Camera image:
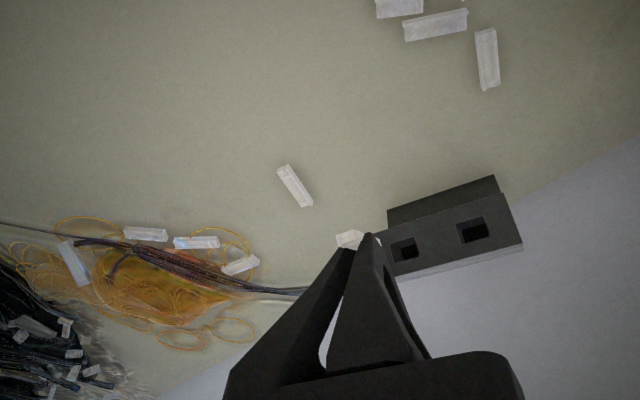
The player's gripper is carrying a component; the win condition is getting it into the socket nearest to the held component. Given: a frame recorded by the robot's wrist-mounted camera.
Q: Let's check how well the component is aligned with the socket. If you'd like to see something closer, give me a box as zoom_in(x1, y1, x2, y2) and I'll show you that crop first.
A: zoom_in(320, 210, 430, 320)
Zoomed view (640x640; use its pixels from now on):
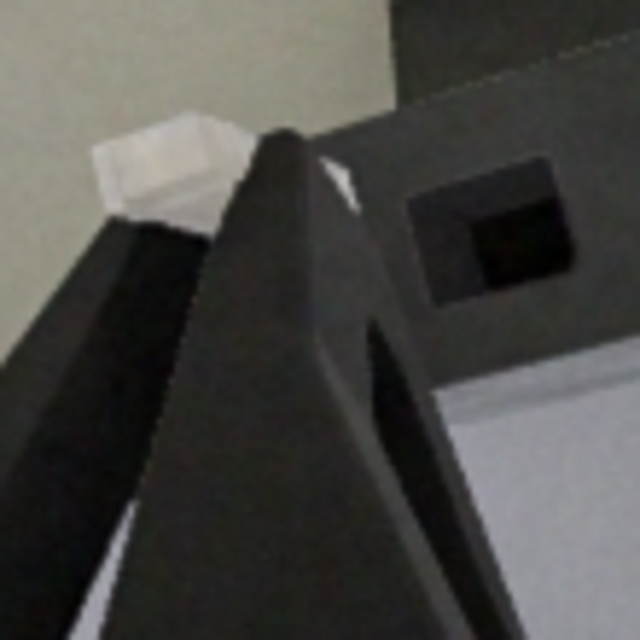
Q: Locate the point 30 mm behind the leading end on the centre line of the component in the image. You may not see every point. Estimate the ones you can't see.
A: (156, 164)
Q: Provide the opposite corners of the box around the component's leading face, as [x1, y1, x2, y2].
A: [260, 169, 361, 256]
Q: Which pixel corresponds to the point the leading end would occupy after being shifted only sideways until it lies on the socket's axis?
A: (430, 208)
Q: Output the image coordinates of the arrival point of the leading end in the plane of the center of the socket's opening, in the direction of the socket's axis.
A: (378, 235)
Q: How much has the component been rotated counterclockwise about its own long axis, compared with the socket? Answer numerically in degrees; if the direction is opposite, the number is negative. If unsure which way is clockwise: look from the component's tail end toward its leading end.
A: 1
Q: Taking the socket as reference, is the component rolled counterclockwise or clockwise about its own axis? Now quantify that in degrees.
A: counterclockwise, 1°
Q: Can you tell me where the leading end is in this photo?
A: (310, 212)
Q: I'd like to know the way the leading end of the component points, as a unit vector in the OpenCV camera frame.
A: [0.46, 0.21, 0.87]
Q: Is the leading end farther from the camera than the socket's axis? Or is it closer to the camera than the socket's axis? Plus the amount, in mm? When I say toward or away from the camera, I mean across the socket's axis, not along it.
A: farther, 8.9 mm
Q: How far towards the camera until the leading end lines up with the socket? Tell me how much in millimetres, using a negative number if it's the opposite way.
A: 8.9
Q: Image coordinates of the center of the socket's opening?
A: (490, 232)
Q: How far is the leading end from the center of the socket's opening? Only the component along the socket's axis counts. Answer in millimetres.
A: 16.4 mm
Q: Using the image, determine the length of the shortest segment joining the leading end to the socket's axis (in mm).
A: 9.5 mm
